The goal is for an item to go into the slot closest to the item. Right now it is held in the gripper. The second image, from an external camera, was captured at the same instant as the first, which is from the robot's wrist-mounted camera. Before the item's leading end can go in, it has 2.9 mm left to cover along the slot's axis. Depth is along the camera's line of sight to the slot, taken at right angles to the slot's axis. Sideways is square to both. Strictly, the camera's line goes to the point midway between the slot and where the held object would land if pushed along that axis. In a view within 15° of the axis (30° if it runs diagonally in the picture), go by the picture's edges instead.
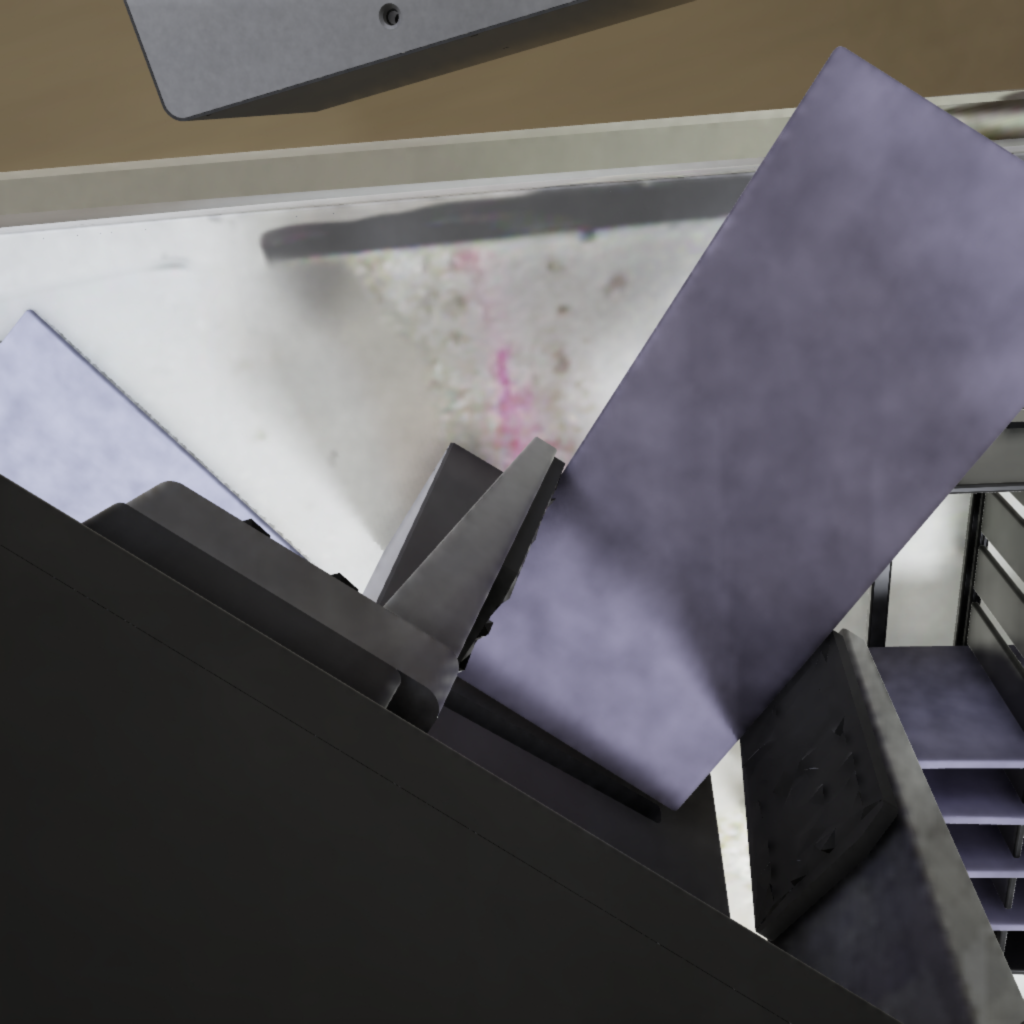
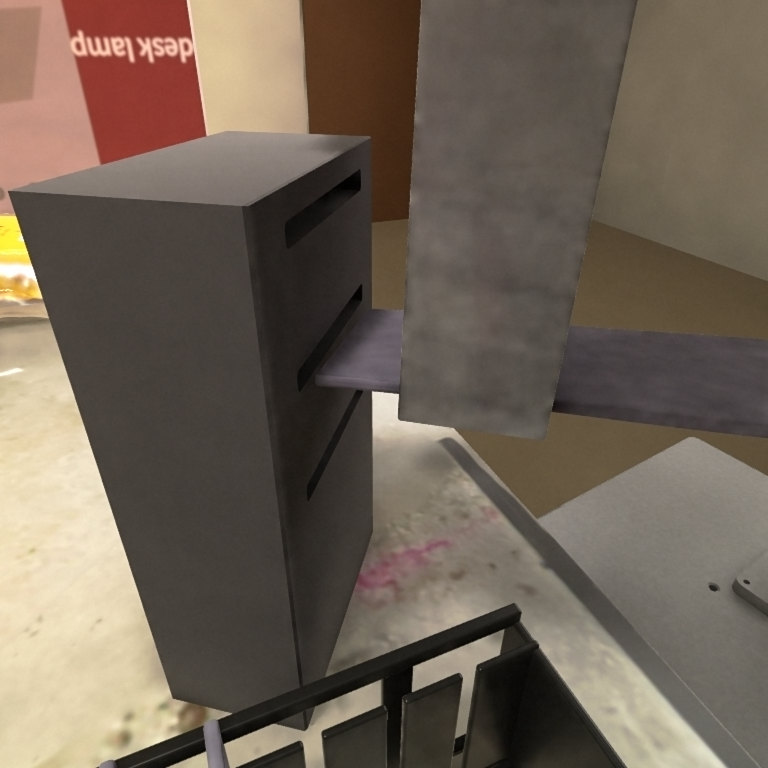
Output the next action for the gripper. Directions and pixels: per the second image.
Turn the item 7° counterclockwise, as seen from its rear end. Move the item 2.1 mm up in the image and 0.8 mm away from the camera. Then push it straight in.
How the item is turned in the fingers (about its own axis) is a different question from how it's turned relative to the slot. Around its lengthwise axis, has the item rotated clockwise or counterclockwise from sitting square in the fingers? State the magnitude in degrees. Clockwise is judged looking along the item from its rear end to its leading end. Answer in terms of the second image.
1° clockwise
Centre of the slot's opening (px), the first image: (540, 748)
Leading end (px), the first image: (558, 736)
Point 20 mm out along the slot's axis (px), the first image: (605, 666)
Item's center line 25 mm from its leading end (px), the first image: (638, 629)
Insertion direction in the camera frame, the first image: [-0.51, 0.76, 0.40]
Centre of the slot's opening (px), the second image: (335, 330)
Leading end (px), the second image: (345, 340)
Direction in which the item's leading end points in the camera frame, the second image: [-0.98, -0.11, 0.16]
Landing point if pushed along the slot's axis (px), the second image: (333, 339)
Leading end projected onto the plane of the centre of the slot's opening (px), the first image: (549, 747)
